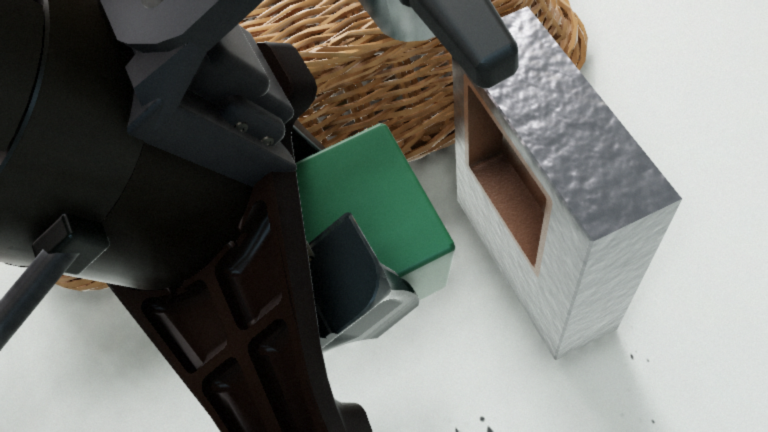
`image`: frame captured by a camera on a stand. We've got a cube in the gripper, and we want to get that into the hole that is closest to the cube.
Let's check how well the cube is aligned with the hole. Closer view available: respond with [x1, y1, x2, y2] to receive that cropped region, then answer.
[280, 0, 640, 360]
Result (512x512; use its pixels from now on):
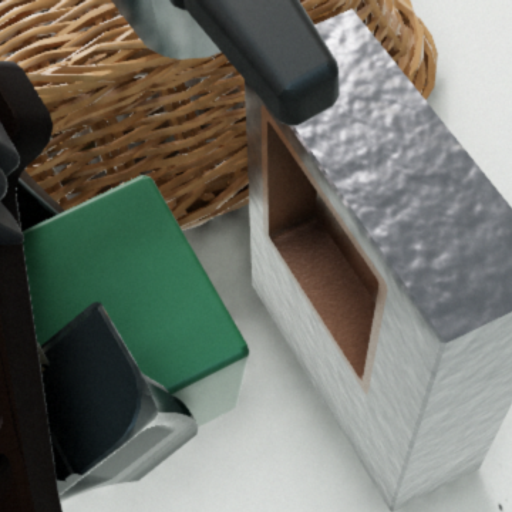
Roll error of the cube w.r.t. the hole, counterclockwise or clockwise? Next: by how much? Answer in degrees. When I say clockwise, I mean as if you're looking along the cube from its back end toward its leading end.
Clockwise, 11°
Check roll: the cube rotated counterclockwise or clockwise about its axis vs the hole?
Clockwise
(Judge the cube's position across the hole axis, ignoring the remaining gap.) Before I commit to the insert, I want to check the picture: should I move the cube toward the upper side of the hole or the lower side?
Move it toward the lower side in the picture.
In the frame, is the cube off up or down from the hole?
up
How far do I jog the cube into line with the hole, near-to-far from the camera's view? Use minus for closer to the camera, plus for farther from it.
+4 mm
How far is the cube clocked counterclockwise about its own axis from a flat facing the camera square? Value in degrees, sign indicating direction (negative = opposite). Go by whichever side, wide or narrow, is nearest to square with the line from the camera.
17
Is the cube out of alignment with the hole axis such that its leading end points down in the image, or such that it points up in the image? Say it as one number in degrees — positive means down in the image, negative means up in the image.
-1
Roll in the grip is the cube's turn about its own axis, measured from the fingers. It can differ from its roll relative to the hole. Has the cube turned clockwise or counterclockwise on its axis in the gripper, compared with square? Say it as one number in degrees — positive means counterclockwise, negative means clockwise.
-9
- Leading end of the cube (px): (196, 295)
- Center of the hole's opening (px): (316, 255)
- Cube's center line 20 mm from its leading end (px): (124, 331)
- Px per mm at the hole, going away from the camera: 1.1
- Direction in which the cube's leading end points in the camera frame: [0.89, -0.44, 0.13]
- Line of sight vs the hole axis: 74°
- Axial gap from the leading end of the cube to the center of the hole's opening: 3.3 cm
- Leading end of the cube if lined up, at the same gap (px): (200, 309)
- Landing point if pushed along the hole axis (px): (314, 241)
